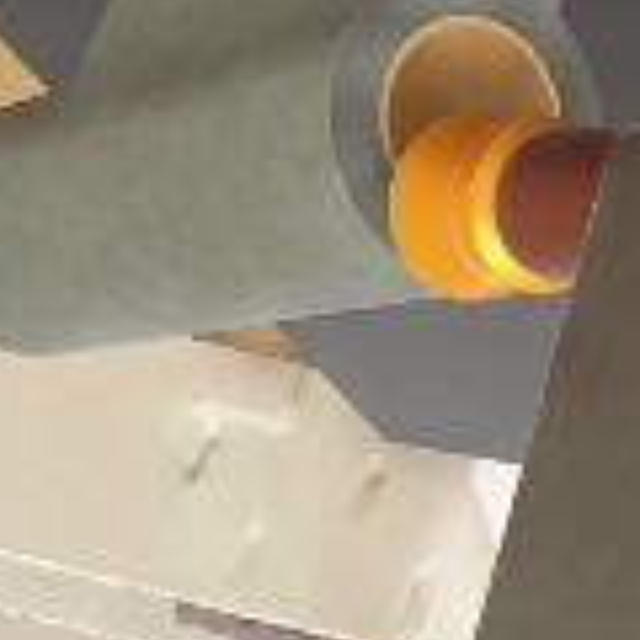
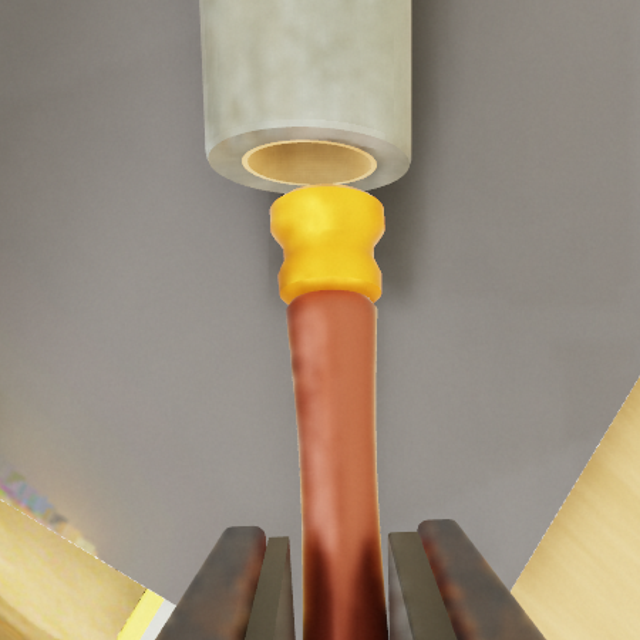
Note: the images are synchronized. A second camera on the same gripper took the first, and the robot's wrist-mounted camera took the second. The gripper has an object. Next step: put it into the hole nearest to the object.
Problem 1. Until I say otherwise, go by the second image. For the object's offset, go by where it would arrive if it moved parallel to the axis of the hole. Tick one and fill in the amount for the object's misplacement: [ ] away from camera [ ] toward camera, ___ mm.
Toward camera, 8 mm

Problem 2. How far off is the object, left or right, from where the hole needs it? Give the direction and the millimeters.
2 mm right

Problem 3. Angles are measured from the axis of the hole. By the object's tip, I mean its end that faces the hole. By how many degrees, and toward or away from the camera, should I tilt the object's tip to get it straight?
8 degrees, toward the camera.
